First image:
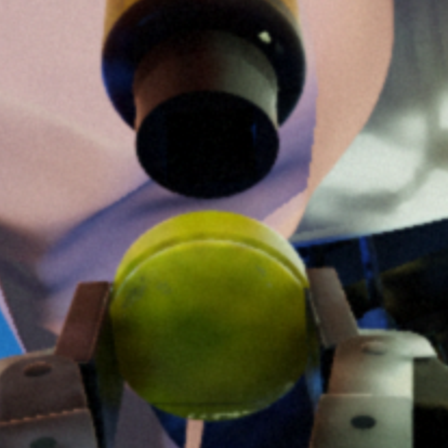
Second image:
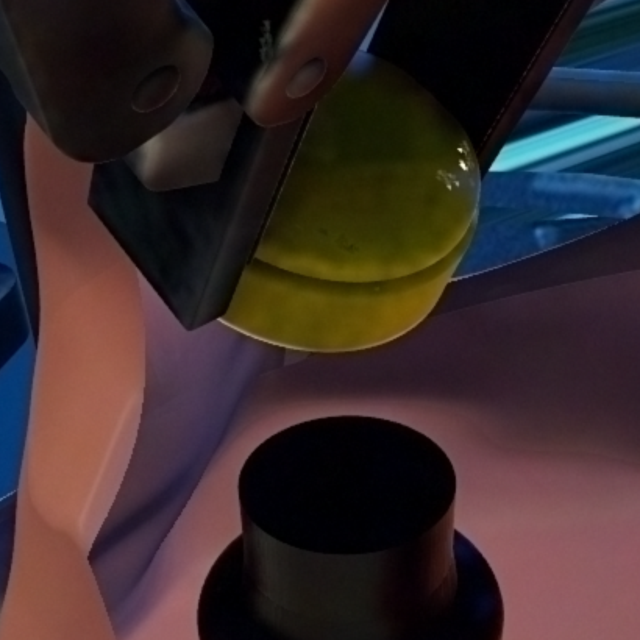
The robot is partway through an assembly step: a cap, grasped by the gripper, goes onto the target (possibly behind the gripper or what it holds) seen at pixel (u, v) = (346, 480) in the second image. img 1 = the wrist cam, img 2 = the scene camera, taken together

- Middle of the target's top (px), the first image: [207, 147]
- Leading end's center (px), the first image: [212, 302]
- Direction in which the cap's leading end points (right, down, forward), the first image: [-0.08, -0.49, 0.87]
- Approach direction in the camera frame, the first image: [-0.08, -0.79, 0.61]
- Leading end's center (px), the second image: [300, 229]
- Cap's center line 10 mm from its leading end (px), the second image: [318, 171]
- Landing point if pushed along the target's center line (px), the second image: [310, 454]
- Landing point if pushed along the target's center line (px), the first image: [208, 175]
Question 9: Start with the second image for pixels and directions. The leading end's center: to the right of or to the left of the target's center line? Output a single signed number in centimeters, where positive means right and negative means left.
-0.51
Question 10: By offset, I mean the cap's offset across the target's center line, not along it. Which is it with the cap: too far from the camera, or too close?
Too far from the camera, 6.5 mm.
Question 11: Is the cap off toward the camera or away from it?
away
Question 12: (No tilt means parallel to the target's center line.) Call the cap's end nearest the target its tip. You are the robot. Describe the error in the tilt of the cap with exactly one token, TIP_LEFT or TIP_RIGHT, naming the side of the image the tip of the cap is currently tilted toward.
TIP_LEFT
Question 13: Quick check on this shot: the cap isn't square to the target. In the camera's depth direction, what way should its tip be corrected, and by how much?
Toward the camera, 17°
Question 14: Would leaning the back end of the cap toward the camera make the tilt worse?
Yes
